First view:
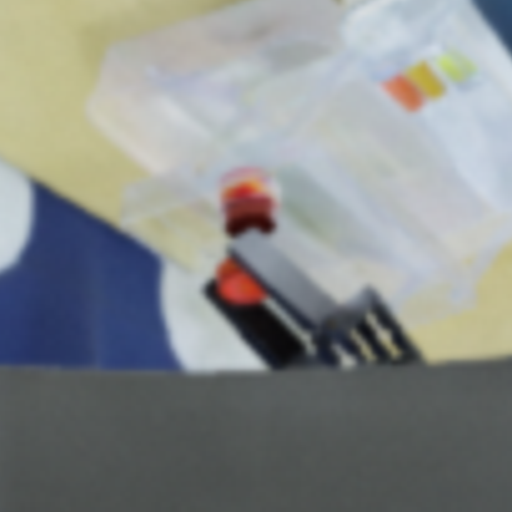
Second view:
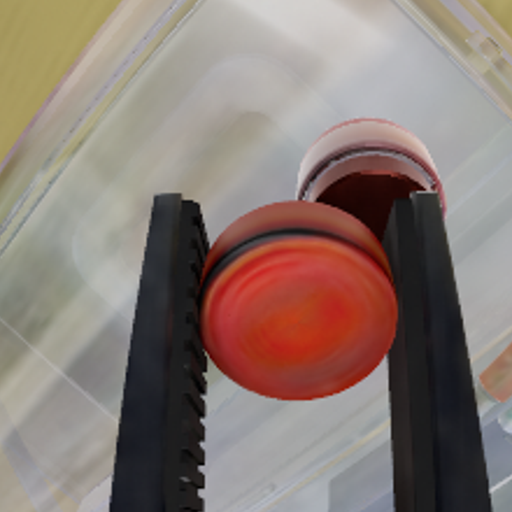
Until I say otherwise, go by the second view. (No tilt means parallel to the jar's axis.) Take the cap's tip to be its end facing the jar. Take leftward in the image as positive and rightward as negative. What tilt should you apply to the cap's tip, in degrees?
-3°

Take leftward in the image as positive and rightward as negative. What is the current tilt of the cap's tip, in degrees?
3°

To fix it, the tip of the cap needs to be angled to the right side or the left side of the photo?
It needs to be angled to the right side.

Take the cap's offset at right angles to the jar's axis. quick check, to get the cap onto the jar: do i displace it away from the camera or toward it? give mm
toward the camera, 1.2 mm

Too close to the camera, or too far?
Too far.

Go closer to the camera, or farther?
Closer.

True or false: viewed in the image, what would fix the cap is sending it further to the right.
True
